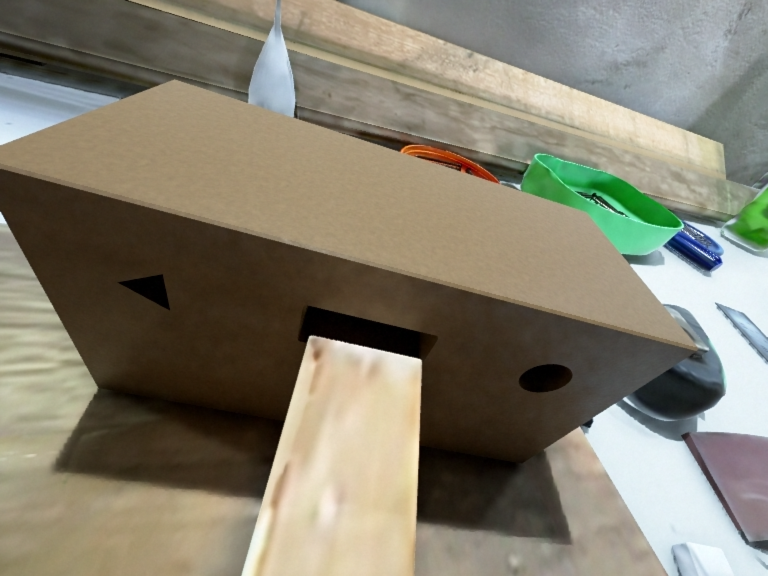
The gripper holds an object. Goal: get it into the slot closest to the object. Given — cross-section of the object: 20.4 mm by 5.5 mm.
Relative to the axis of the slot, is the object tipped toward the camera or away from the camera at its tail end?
away
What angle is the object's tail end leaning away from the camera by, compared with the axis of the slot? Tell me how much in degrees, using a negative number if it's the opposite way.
9.7
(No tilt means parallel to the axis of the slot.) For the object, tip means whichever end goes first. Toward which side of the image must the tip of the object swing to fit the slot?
Left
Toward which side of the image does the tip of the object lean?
Right
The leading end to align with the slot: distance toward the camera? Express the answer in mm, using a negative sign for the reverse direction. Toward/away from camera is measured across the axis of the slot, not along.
-0.5
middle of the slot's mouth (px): (366,338)
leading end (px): (364,353)
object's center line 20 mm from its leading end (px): (344,478)
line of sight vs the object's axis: 63.1 degrees
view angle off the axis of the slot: 51.0 degrees
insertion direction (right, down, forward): [0.05, -0.67, 0.74]
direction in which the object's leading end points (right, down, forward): [0.10, -0.78, 0.62]
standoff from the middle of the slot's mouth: 3.8 mm
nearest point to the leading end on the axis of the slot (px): (364,354)
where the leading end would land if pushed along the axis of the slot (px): (366,337)
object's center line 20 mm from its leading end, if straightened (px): (350,473)
